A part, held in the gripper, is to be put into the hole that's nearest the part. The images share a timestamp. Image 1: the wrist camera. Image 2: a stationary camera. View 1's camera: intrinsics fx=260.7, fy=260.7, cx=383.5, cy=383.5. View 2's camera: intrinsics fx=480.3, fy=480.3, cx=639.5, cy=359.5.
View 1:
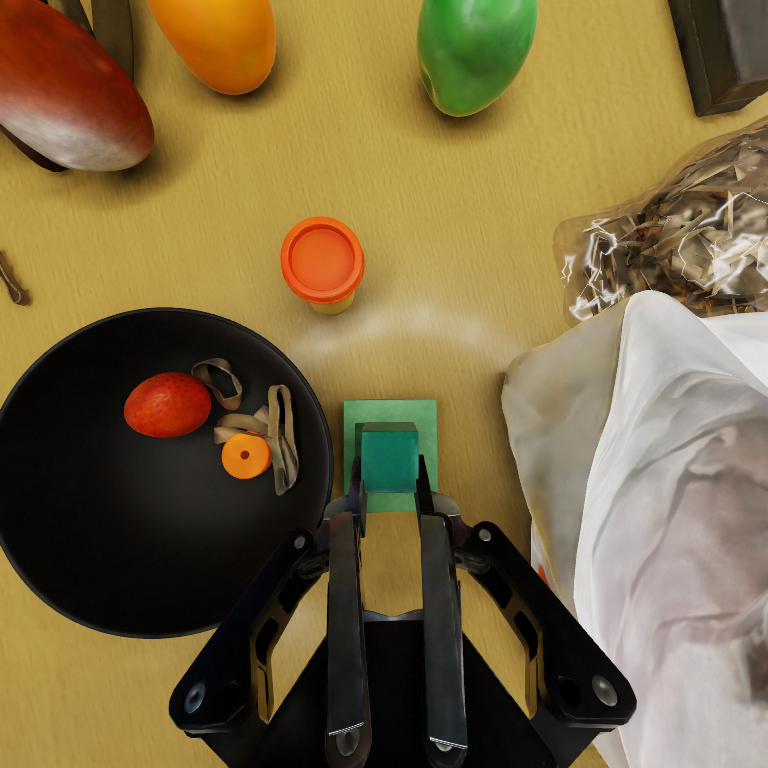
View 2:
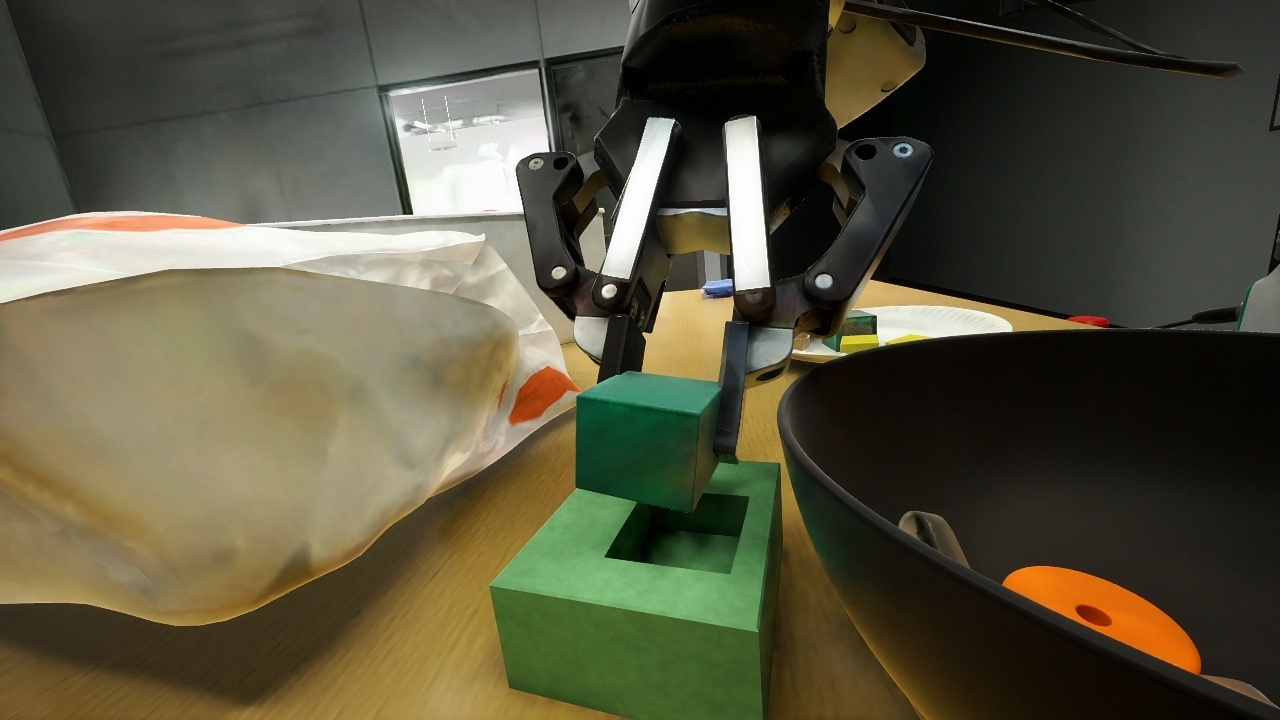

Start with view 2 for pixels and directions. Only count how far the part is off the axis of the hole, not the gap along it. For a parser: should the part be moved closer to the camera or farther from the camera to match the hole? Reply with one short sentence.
It should be moved farther from the camera.
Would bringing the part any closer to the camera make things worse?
Yes
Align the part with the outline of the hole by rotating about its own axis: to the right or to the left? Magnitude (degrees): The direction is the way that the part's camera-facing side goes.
0°
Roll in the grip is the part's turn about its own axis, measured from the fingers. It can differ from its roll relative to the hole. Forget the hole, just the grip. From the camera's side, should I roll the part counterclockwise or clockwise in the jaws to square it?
counterclockwise
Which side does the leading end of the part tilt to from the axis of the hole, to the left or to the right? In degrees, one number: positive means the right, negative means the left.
-9
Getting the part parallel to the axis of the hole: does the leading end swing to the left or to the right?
right
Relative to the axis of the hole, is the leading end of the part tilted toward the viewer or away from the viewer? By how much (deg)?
toward, 3°
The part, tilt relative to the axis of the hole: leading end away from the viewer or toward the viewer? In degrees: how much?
toward, 3°
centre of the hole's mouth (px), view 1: [379, 448]
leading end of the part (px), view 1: [390, 448]
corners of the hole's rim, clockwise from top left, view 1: [354, 422], [402, 421], [403, 474], [354, 476]
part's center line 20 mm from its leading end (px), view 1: [389, 459]
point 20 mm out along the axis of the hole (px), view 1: [381, 456]
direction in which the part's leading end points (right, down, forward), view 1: [0.05, -0.07, 1.00]
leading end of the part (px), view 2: [652, 474]
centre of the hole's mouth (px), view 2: [682, 524]
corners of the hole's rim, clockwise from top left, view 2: [646, 488], [750, 496], [732, 575], [602, 557]
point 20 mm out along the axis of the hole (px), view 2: [676, 459]
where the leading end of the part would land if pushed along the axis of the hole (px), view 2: [658, 529]
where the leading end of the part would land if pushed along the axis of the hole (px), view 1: [387, 443]
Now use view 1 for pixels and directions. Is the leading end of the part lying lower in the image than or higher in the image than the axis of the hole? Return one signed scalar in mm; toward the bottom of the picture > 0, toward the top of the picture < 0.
-3.8
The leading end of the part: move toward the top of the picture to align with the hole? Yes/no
no
